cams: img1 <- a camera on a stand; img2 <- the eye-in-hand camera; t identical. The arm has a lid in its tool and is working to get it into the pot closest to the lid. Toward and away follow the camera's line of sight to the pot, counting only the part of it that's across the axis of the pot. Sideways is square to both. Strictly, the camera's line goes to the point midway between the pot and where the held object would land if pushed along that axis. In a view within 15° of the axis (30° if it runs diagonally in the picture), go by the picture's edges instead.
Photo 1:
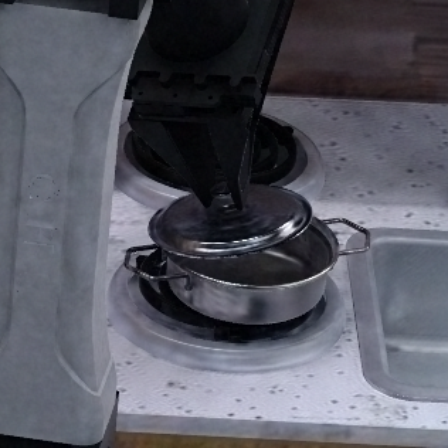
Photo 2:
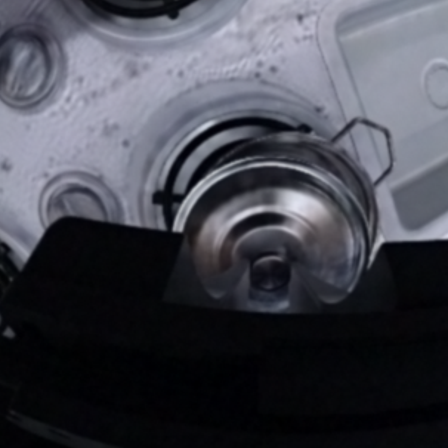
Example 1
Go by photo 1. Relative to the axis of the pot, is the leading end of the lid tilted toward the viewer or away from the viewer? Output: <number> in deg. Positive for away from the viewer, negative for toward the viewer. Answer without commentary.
-3

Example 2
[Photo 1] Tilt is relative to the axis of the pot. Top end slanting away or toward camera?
away

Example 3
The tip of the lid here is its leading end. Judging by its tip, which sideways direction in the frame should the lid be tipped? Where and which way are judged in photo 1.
Left

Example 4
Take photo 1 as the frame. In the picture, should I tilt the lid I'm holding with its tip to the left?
Yes

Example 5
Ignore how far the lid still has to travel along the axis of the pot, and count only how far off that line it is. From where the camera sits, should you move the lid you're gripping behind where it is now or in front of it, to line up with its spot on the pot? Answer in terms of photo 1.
Behind

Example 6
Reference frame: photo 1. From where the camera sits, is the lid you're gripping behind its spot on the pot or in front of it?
In front

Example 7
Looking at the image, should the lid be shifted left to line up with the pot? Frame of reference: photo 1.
No

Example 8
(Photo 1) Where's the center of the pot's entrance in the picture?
(249,240)

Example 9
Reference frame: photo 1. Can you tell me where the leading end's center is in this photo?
(230,221)

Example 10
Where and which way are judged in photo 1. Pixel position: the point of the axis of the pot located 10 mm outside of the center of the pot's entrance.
(251,224)

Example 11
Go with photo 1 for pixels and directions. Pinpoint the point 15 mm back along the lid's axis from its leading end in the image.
(227,197)

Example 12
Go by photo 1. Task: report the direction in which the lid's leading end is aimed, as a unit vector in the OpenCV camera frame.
[0.14, 0.90, 0.42]

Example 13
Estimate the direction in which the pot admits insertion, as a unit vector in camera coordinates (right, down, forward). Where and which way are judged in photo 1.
[-0.05, 0.87, 0.48]

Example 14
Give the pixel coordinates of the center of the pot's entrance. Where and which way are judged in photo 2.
(288,234)

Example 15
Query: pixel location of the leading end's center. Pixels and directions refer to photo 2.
(270,253)

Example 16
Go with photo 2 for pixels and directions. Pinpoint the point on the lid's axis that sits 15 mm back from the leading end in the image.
(270,266)

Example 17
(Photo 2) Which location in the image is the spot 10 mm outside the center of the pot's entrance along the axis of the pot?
(293,241)

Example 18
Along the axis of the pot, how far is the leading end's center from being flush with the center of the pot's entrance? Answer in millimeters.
11.7 mm

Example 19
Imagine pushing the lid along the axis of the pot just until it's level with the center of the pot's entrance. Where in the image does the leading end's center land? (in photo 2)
(266,244)

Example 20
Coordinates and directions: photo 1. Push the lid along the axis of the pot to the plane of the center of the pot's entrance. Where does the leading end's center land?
(228,239)
